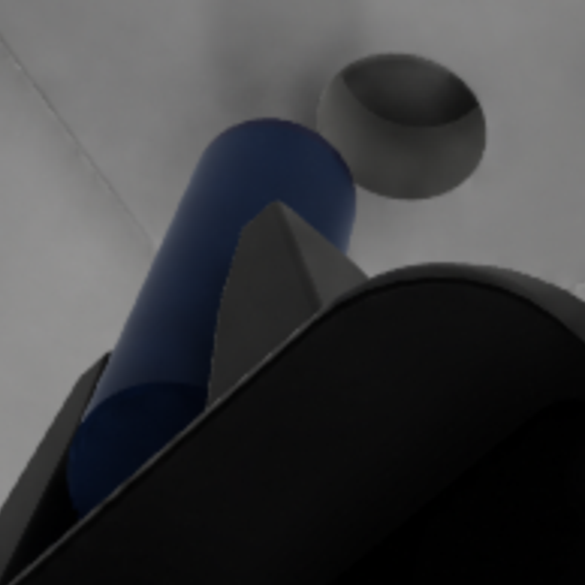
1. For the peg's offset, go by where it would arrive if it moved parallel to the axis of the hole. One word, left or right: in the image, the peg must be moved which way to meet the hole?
right
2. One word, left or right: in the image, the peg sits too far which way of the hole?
left
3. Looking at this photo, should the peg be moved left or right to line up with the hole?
It should be moved right.
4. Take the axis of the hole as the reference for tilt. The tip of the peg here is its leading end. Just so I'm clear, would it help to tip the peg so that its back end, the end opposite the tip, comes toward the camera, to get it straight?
No
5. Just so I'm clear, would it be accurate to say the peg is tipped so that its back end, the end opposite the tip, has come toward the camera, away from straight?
Yes
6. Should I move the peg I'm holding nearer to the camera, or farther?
I should move it nearer.
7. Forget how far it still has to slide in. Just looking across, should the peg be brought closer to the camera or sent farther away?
closer
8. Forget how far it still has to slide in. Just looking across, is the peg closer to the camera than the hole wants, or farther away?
farther away
